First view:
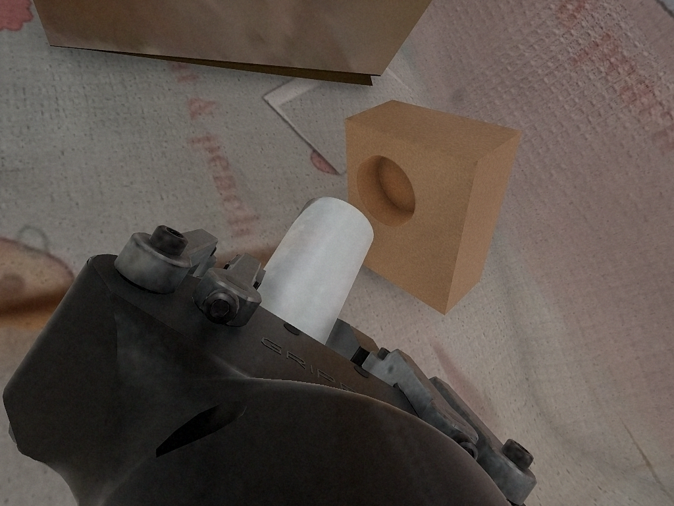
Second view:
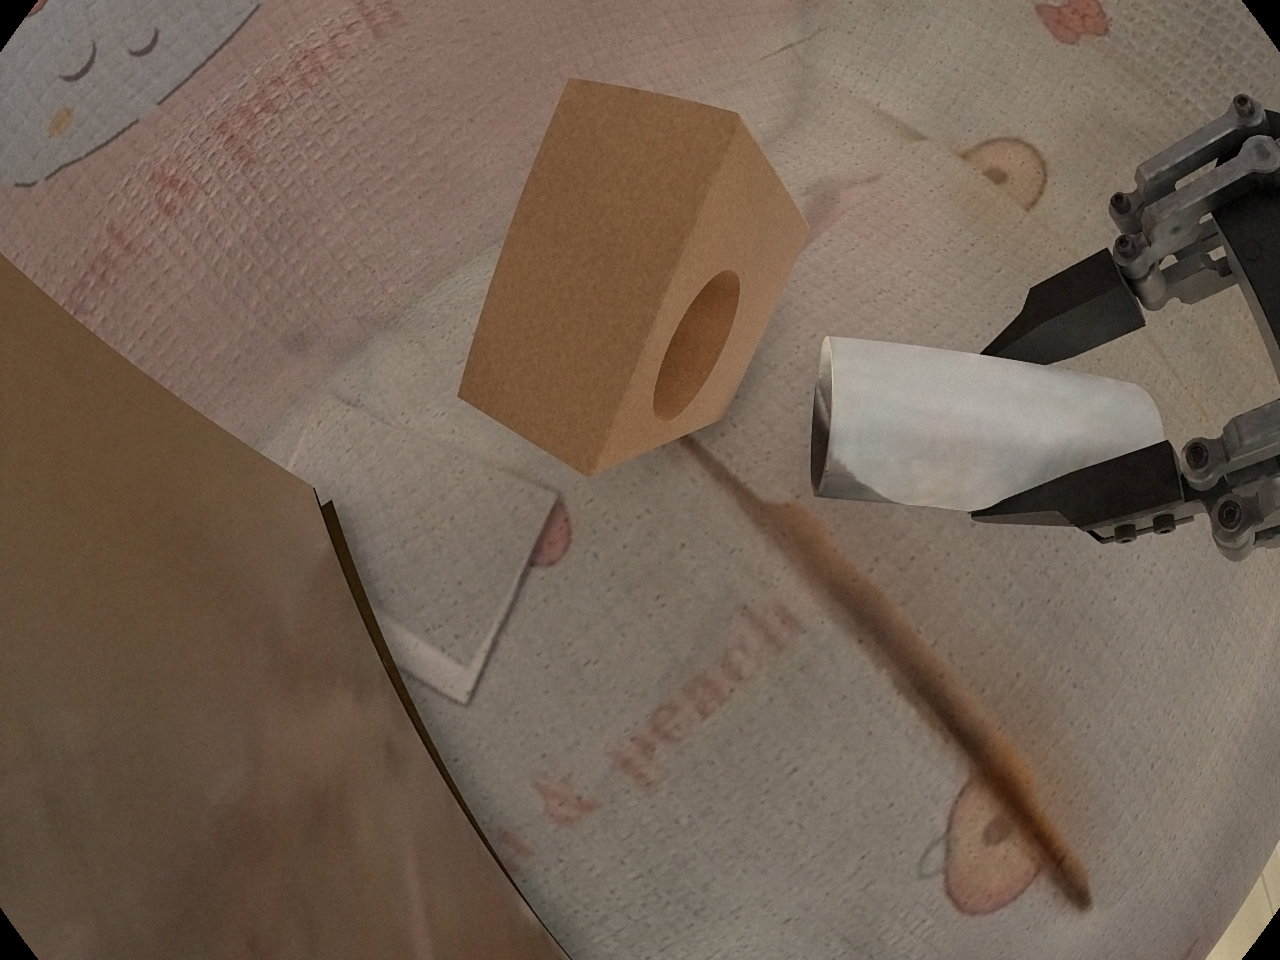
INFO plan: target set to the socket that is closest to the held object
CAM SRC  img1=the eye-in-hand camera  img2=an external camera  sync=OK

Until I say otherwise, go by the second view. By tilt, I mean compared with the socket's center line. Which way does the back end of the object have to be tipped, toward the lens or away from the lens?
Toward the lens
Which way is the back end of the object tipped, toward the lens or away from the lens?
Away from the lens
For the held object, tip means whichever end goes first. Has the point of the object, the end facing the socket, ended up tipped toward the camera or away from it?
Toward the camera
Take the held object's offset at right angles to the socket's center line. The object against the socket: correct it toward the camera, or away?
toward the camera
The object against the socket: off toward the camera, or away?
away
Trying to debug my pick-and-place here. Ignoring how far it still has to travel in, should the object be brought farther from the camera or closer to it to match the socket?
Closer
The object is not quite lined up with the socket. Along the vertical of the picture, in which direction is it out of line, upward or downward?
Downward
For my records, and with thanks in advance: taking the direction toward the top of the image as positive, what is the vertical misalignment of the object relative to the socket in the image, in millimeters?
-1.5 mm
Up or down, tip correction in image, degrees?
Up 23°
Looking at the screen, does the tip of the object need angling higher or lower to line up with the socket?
Higher
